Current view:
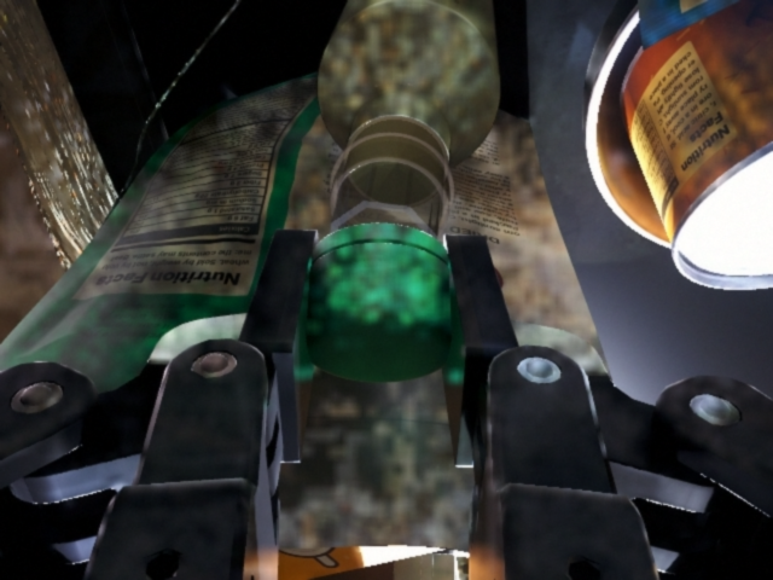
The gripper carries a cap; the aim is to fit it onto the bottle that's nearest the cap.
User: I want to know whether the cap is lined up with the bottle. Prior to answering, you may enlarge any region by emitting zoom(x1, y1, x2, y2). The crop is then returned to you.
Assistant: zoom(230, 170, 490, 430)
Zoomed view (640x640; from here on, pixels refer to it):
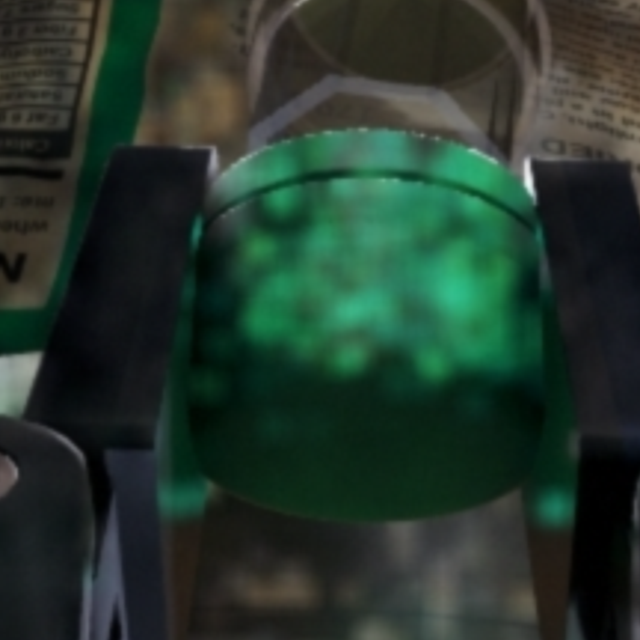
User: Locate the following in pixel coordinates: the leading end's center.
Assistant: (370, 233)
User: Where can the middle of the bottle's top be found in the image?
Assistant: (375, 190)
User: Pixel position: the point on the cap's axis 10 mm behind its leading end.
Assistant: (367, 355)
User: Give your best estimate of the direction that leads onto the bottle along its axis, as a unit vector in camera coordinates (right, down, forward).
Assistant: [0.10, -0.66, 0.75]
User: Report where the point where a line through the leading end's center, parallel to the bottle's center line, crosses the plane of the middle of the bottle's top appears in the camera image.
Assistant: (377, 191)
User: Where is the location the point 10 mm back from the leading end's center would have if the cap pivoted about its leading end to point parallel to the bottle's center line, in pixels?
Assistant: (354, 326)
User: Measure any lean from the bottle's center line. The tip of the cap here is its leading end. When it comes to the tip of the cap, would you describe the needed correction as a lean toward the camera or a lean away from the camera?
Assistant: Away
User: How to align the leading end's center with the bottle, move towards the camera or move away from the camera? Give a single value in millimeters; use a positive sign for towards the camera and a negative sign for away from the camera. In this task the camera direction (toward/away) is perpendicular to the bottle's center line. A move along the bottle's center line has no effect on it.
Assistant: 0.0
